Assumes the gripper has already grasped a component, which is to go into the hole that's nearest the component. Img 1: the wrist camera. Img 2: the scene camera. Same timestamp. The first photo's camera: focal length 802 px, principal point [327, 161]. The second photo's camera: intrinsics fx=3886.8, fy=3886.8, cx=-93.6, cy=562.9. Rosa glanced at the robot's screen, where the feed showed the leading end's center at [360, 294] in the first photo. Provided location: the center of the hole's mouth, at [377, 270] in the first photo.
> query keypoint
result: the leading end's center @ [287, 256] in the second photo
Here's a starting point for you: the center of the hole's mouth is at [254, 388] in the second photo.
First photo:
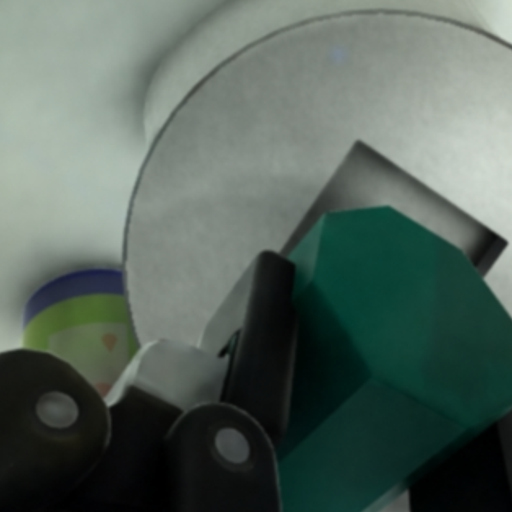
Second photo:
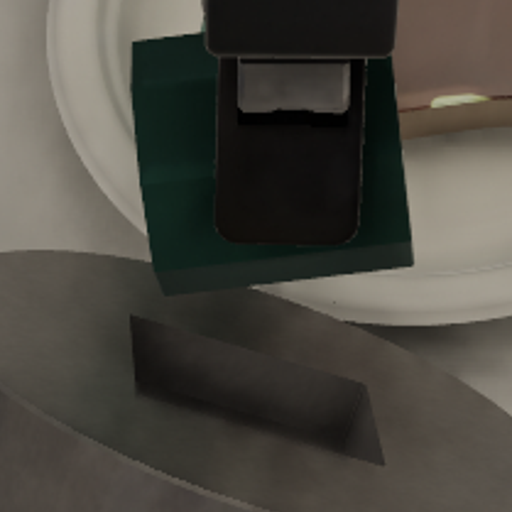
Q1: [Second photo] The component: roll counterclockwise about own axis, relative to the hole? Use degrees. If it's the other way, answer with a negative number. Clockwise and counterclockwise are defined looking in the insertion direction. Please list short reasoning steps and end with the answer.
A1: Across its leading end, its midline runs from [162, 272] to [412, 241]
Matched to the hole, that would run from [162, 273] to [412, 240]
So it's rolled about 1° clockwise
Answer: -1

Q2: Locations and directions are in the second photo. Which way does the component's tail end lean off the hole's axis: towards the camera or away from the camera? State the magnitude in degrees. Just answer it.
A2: 17° towards

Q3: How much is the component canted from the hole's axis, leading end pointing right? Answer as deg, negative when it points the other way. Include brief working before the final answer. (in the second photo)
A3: Leading end at [287, 256]
10 mm back along its center line: [279, 203]
If it were straight, that would be at [307, 200]
The difference has a component of 24.8 px left
At about 6.25 px/mm, that's 24.8 / 6.25 = 4.0 mm
Its tail end leans asin(4.0 / 10) = 24° that way, so its leading end points right
Answer: +24
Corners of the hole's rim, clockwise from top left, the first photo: [357, 138], [509, 242], [396, 399], [247, 298]
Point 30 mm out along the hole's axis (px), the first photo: [380, 308]
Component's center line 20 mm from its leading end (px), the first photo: [350, 377]
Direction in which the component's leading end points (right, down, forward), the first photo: [0.11, -0.55, 0.83]
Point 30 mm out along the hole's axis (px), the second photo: [314, 220]
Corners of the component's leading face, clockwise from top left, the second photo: [162, 243], [409, 212], [415, 271], [162, 301]
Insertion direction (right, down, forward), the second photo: [-0.29, 0.88, 0.38]
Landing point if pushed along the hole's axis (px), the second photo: [243, 379]
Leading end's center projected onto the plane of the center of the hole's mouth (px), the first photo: [360, 268]

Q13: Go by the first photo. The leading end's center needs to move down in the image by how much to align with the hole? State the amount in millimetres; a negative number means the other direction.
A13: +0.4
